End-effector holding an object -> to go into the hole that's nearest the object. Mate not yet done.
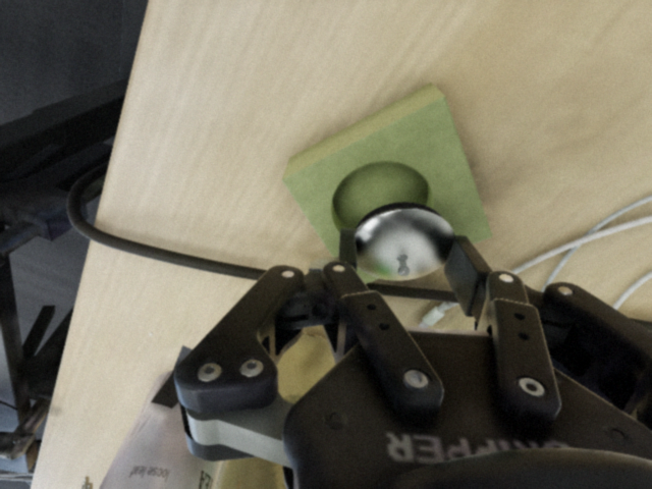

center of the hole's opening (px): [381, 209]
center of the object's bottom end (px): [399, 237]
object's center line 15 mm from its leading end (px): [402, 259]
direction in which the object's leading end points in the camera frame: [0.05, -0.73, 0.69]
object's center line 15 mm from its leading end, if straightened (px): [403, 254]
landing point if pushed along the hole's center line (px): [395, 216]
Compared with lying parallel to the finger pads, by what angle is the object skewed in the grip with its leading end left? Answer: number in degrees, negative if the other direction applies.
0
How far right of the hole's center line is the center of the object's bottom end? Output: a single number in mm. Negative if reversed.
6
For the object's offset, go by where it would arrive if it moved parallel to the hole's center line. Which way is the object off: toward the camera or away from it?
Away from the camera, 6 mm.
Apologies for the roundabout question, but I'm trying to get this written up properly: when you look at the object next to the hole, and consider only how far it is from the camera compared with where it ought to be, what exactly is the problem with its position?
It's too far from the camera
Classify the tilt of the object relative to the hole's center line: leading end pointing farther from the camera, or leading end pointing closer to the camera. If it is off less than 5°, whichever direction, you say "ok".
closer
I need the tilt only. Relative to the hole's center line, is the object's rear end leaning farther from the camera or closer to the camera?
farther
